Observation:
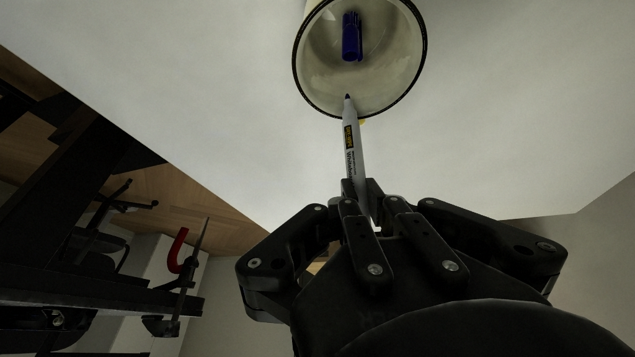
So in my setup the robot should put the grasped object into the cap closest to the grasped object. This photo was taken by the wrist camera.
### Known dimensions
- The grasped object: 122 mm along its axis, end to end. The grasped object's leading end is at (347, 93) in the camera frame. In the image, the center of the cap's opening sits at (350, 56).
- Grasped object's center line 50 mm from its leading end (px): (352, 146)
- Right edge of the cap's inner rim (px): (358, 55)
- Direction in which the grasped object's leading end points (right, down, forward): [-0.06, -0.97, 0.24]
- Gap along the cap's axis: 34.6 mm
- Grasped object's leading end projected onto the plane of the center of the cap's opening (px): (346, 56)

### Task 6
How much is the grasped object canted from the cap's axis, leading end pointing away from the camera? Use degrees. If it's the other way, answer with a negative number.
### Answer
+8

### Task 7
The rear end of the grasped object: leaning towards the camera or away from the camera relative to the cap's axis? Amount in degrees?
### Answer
Towards, 8 deg

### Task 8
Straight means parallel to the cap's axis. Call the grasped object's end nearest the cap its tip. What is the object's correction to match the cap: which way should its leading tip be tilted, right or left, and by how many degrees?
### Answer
Right, 5 degrees

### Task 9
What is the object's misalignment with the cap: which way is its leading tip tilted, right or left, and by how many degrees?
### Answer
Left, 5 degrees

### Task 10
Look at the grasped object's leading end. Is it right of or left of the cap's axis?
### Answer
Left
